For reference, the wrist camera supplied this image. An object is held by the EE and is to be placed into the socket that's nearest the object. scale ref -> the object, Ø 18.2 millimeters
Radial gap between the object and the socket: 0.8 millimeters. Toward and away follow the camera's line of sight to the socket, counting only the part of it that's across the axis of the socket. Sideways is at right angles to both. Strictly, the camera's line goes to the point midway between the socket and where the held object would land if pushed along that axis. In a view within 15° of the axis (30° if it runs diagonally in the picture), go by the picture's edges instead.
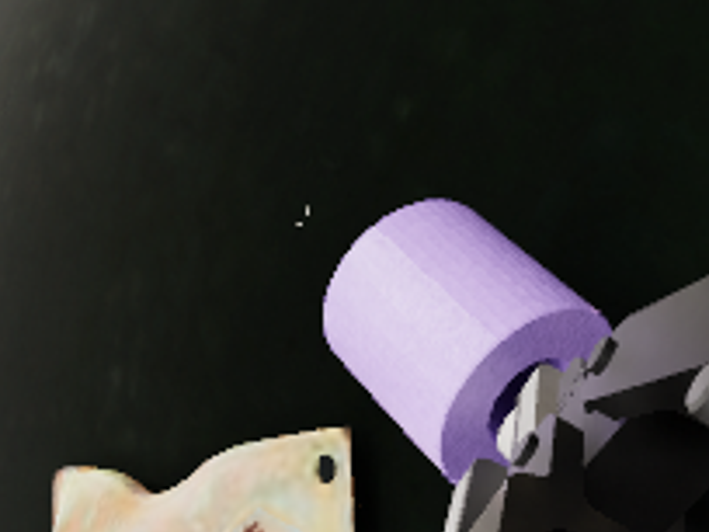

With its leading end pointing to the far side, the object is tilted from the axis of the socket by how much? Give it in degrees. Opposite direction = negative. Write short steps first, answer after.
Leading end at [527, 419]
10 mm back along its center line: [563, 455]
If it were straight, that would be at [562, 452]
The difference has a component of 3.1 px to the far side
At about 2.78 px/mm, that's 3.1 / 2.78 = 1.1 mm
Its back end leans asin(1.1 / 10) = 6° that way, so its leading end points to the near side
Answer: -6

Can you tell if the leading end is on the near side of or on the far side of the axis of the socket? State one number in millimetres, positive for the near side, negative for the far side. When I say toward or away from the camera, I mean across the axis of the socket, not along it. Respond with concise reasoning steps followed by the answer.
Leading end at [527, 419], socket at [531, 402]
Gap along the axis ≈ 3.1 mm
Pushed straight in, it lands at [517, 409]
Its miss has a component of 5.1 px to the near side
Scale that way ≈ 2.94 px/mm
Offset = 5.1 / 2.94 = 1.7 mm
Answer: 1.7

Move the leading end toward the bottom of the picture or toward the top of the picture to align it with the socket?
up

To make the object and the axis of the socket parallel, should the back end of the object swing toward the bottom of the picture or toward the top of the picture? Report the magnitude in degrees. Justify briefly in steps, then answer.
Leading end at [527, 419]
10 mm back along its center line: [563, 455]
If it were straight, that would be at [562, 452]
The difference has a component of 1.6 px toward the bottom of the picture
At about 5.65 px/mm, that's 1.6 / 5.65 = 0.3 mm
Its back end leans asin(0.3 / 10) = 2° that way, so its leading end points toward the top of the picture
Answer: 2° up

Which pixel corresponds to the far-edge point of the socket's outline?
[551, 422]

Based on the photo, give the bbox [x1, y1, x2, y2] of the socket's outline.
[487, 358, 573, 445]

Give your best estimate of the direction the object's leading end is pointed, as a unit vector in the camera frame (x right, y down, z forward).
[-0.62, -0.56, 0.55]

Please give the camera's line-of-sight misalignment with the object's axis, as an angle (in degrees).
64

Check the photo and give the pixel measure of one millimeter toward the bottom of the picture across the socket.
5.4

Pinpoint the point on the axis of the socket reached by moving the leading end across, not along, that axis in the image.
[541, 412]
